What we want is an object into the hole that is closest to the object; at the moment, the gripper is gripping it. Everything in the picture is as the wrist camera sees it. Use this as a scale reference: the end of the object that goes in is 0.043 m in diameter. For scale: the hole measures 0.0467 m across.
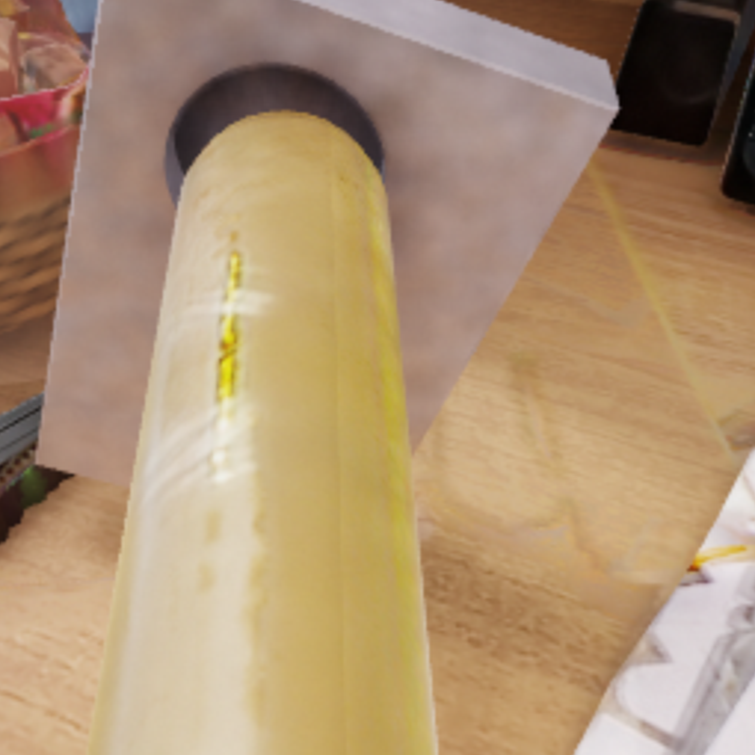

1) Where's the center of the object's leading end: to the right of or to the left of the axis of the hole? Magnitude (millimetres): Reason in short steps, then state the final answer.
Leading end at [283, 207], hole at [274, 175]
Gap along the axis ≈ 6.5 mm
Pushed straight in, it lands at [285, 190]
Its miss has a component of 13.6 px right
Scale that way ≈ 4.71 px/mm
Offset = 13.6 / 4.71 = 2.9 mm
Answer: right, 2.9 mm
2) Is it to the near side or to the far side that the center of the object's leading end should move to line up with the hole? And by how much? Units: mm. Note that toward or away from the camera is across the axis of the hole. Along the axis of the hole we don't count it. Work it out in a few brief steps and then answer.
Leading end at [283, 207], hole at [274, 175]
Gap along the axis ≈ 6.5 mm
Pushed straight in, it lands at [285, 190]
Its miss has a component of 12.1 px to the far side
Scale that way ≈ 4.33 px/mm
Offset = 12.1 / 4.33 = 2.8 mm
Answer: near side, 2.8 mm
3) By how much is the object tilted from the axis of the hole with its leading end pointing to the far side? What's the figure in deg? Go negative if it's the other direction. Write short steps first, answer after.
Leading end at [283, 207]
50 mm back along its center line: [277, 358]
If it were straight, that would be at [262, 364]
The difference has a component of 8.7 px to the near side
At about 4.38 px/mm, that's 8.7 / 4.38 = 2.0 mm
Its back end leans asin(2.0 / 50) = 2° that way, so its leading end points to the far side
Answer: 2
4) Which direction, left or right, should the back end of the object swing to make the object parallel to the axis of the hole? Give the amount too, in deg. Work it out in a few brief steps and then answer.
Leading end at [283, 207]
50 mm back along its center line: [277, 358]
If it were straight, that would be at [262, 364]
The difference has a component of 14.1 px right
At about 5.65 px/mm, that's 14.1 / 5.65 = 2.5 mm
Its back end leans asin(2.5 / 50) = 3° that way, so its leading end points left
Answer: left, 3°
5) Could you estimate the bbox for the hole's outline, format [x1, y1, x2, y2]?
[164, 62, 385, 270]
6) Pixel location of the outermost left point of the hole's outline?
[164, 157]
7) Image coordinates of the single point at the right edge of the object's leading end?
[378, 219]
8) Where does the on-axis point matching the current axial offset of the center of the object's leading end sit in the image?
[271, 192]
